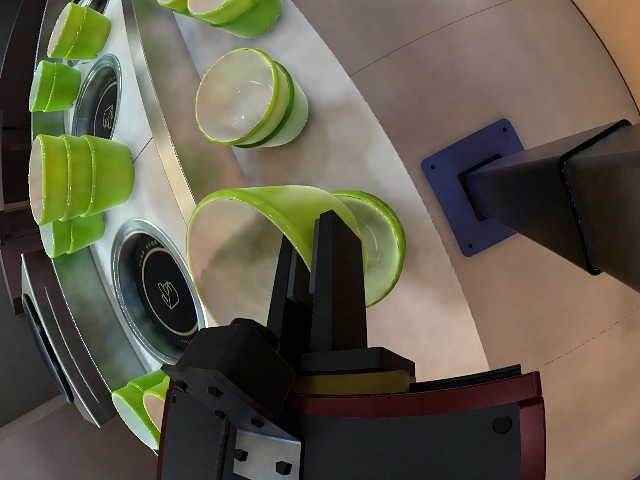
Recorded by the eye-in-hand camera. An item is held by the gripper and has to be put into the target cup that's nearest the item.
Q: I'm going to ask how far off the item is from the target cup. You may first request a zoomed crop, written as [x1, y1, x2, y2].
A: [180, 80, 460, 360]
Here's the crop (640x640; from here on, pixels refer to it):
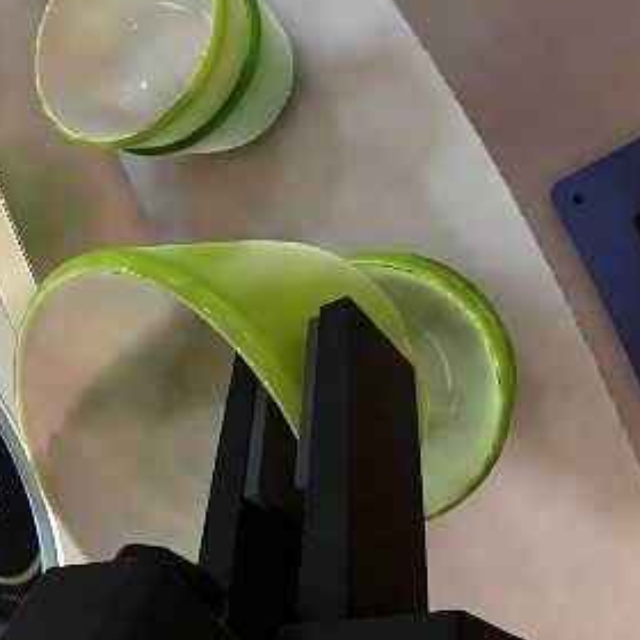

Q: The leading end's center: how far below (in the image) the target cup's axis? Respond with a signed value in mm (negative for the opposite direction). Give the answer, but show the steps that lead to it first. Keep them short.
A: Leading end at (296, 382), target cup at (365, 399)
Gap along the axis ≈ 43.7 mm
Pushed straight in, it lands at (340, 358)
Its miss has a component of 39.6 px up in the image
Scale that way ≈ 2.55 px/mm
Offset = 39.6 / 2.55 = 15.5 mm
So: -15.5

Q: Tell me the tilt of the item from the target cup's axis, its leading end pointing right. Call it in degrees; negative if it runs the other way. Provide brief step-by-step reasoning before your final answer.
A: Leading end at (296, 382)
50 mm back along its center line: (193, 450)
If it were straight, that would be at (220, 425)
The difference has a component of 31.6 px left
At about 3.42 px/mm, that's 31.6 / 3.42 = 9.2 mm
Its rear end leans asin(9.2 / 50) = 11° that way, so its leading end points right
So: 11

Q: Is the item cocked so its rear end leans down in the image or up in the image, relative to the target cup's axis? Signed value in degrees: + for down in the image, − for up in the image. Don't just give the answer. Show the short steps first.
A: Leading end at (296, 382)
50 mm back along its center line: (193, 450)
If it were straight, that would be at (220, 425)
The difference has a component of 31.2 px down in the image
At about 3.74 px/mm, that's 31.2 / 3.74 = 8.3 mm
Its rear end leans asin(8.3 / 50) = 10° that way, so its leading end points up in the image
So: 10

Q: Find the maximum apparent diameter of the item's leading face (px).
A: 283 px

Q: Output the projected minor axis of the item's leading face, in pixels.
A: 218 px

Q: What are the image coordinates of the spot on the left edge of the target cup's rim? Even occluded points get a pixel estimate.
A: (244, 388)

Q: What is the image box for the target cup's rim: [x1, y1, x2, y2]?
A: [244, 265, 499, 523]

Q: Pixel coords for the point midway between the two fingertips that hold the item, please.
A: (328, 356)

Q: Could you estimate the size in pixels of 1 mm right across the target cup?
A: 2.5

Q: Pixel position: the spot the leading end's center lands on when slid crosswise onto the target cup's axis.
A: (326, 432)
